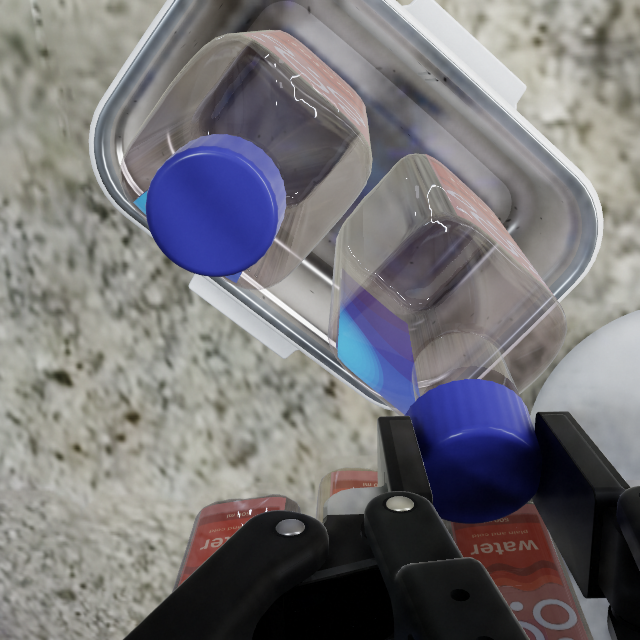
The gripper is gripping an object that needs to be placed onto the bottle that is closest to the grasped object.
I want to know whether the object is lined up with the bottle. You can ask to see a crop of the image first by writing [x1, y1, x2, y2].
[390, 310, 590, 510]
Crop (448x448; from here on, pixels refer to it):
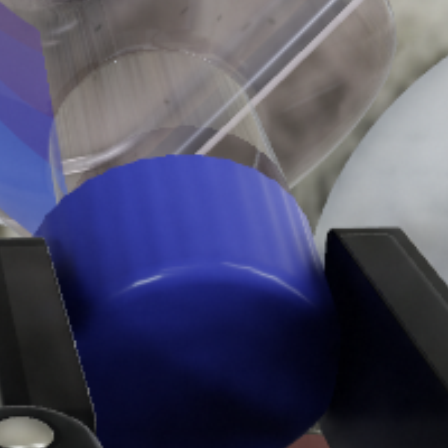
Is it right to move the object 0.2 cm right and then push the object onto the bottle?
No. Tilt the object's tail end 12° closer to the camera, pivoting on its leading end. Then make that move, and guide it straight on.
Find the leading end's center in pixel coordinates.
(167, 268)
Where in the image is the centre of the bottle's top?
(178, 230)
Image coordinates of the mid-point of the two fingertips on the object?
(185, 325)
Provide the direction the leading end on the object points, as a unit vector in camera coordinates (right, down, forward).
[0.00, -0.55, 0.84]
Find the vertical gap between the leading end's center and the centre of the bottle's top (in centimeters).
0.7
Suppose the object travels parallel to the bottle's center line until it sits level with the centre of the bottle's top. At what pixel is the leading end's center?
(159, 238)
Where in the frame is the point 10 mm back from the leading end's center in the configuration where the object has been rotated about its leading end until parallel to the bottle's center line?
(181, 318)
